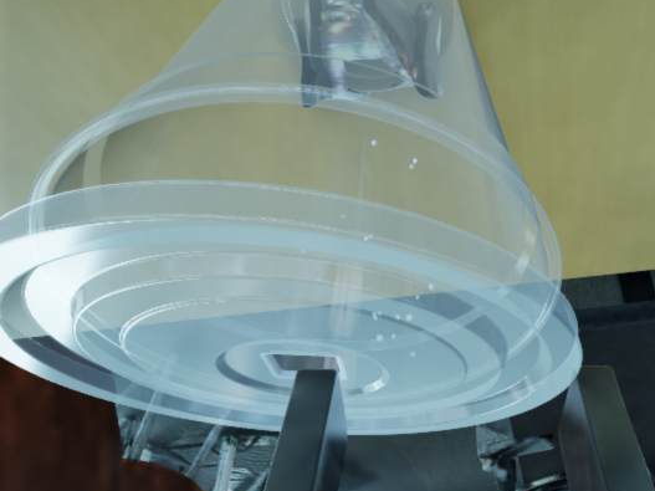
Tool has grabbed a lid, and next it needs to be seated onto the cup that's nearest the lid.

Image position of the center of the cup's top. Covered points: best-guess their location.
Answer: x=319, y=302

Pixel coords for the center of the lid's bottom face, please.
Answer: x=309, y=347

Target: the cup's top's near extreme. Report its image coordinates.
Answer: x=351, y=97

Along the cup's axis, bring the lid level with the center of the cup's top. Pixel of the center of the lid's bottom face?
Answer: x=316, y=302

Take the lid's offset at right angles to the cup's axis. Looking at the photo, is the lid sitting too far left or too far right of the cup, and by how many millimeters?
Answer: Too far left, 1 mm

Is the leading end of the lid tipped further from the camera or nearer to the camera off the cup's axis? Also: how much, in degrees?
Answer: nearer, 9.5°

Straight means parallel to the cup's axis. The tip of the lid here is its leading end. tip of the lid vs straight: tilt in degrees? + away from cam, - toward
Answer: -9.5°

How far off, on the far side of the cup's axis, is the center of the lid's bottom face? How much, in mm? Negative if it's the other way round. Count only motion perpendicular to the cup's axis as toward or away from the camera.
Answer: 0

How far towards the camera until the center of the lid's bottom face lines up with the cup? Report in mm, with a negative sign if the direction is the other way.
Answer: 0

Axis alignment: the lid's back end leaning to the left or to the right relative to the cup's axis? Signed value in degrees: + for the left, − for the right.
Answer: 0.4

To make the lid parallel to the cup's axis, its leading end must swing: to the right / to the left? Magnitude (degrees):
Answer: left, 0.4°

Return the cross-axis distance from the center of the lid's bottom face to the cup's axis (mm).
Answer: 1 mm
